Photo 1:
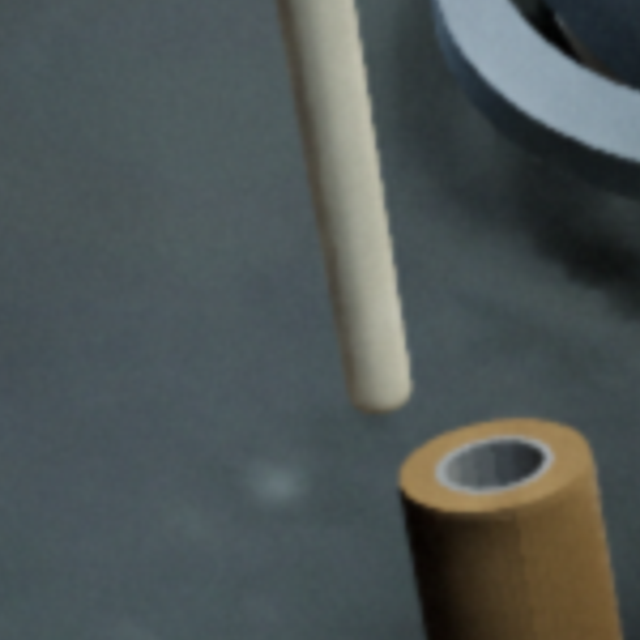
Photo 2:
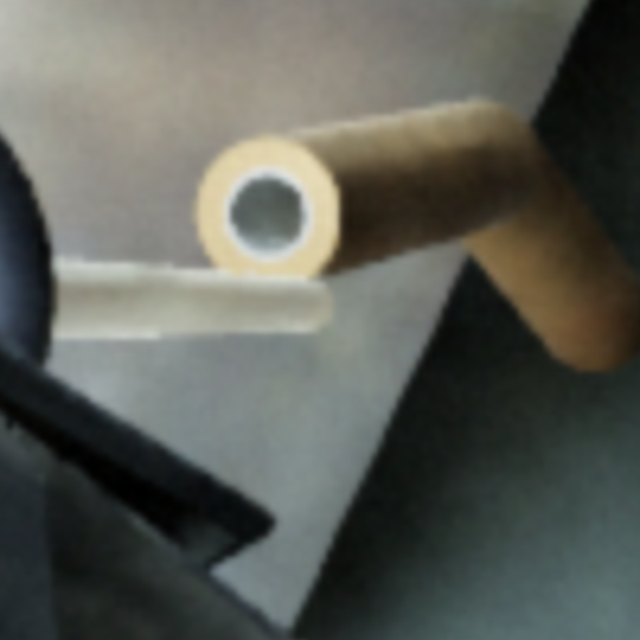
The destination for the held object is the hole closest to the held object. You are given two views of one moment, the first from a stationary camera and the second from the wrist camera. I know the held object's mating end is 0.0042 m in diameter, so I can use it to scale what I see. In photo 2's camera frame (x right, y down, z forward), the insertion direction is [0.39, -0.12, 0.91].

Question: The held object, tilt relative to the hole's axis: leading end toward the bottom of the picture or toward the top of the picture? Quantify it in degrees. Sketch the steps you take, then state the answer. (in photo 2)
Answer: Leading end at [313, 304]
50 mm back along its center line: [46, 298]
If it were straight, that would be at [34, 392]
The difference has a component of 87.2 px toward the top of the picture
At about 17.6 px/mm, that's 87.2 / 17.6 = 5.0 mm
Its back end leans asin(5.0 / 50) = 6° that way, so its leading end points toward the bottom of the picture
So: down, 6°

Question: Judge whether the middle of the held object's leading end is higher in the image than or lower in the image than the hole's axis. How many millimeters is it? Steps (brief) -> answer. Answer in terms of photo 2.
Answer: Leading end at [313, 304], hole at [267, 214]
Gap along the axis ≈ 2.6 mm
Pushed straight in, it lands at [324, 301]
Its miss has a component of 98.3 px toward the bottom of the picture
Scale that way ≈ 14.24 px/mm
Offset = 98.3 / 14.24 = 6.9 mm
So: lower, 6.9 mm

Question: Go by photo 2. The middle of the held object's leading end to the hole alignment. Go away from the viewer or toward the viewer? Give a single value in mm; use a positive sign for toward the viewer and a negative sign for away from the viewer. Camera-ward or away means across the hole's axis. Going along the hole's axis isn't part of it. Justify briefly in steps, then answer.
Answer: Photo 2: leading end at [313, 304], hole at [267, 214]
Photo 1: leading end at [381, 403], hole at [494, 464]
Let g be the gap along the axis, d the offset away from photo 2's camera, and s the offset downward in photo 2
s ≈ 6.9 mm
In photo 2 it looks -1.7 mm out along the axis: 0.34 g + 0.94 d - 0.04 s = -1.7
In photo 1 it looks 4.4 mm out along the axis: 0.89 g + 0.24 d + 0.39 s = 4.4
Solving: g = 2.6 mm, d = -2.4 mm
So: -2.4

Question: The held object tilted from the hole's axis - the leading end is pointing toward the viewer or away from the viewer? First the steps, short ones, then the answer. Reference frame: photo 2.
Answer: Leading end at [313, 304]
50 mm back along its center line: [46, 298]
If it were straight, that would be at [34, 392]
The difference has a component of 34.2 px toward the viewer
At about 16.13 px/mm, that's 34.2 / 16.13 = 2.1 mm
Its back end leans asin(2.1 / 50) = 2° that way, so its leading end points away from the viewer
So: away
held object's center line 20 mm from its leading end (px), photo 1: [329, 89]
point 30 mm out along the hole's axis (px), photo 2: [110, 251]
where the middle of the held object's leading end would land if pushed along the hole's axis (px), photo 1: [388, 444]
